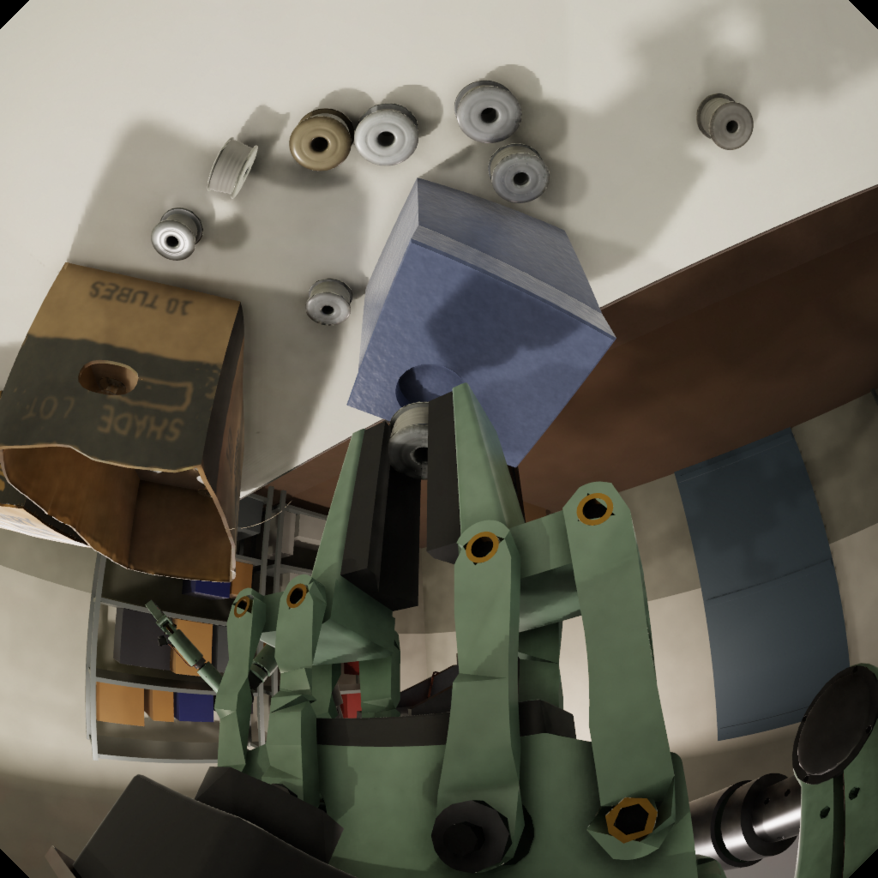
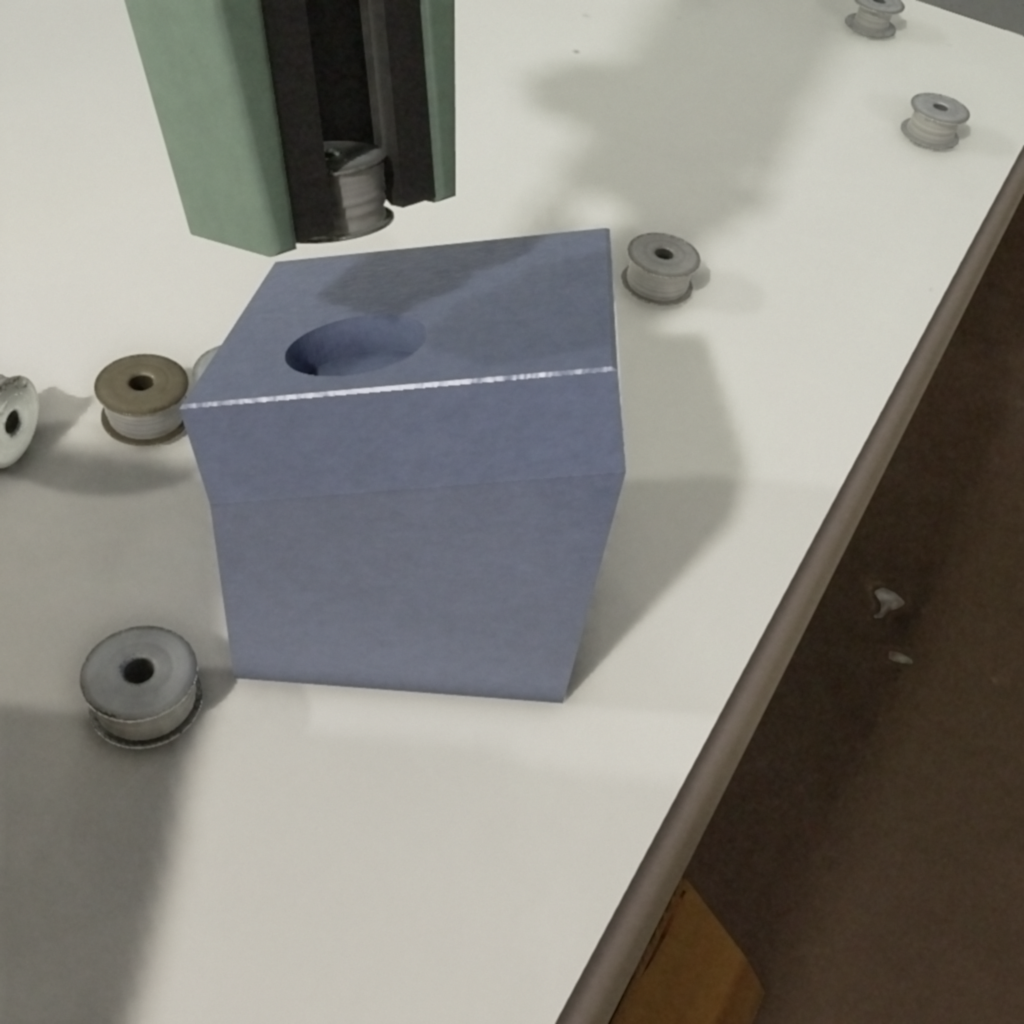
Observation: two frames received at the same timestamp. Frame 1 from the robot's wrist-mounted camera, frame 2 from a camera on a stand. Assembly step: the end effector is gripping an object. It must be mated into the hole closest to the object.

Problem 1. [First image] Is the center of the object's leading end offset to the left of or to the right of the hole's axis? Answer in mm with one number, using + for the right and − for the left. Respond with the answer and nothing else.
-0.4
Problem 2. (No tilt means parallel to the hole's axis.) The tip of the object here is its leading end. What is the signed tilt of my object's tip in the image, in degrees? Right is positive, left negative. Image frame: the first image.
-4°
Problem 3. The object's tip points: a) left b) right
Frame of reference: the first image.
a
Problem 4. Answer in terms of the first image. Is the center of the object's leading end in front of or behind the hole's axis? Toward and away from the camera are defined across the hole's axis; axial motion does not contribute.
in front
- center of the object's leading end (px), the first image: (424, 428)
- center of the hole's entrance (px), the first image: (431, 394)
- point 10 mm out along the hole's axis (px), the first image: (428, 412)
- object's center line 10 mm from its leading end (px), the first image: (423, 451)
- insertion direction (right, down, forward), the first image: [0.07, -0.67, 0.74]
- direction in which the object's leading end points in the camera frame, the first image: [0.00, -0.67, 0.75]
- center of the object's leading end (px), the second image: (328, 227)
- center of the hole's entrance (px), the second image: (356, 343)
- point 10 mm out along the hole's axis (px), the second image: (344, 289)
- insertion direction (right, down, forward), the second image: [0.12, 0.84, 0.54]
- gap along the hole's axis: 20.4 mm
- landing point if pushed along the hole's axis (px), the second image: (353, 340)
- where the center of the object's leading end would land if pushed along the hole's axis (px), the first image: (430, 390)
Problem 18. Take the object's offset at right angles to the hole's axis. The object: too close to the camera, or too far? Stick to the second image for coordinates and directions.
Too far
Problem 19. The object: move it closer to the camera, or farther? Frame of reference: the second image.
Closer
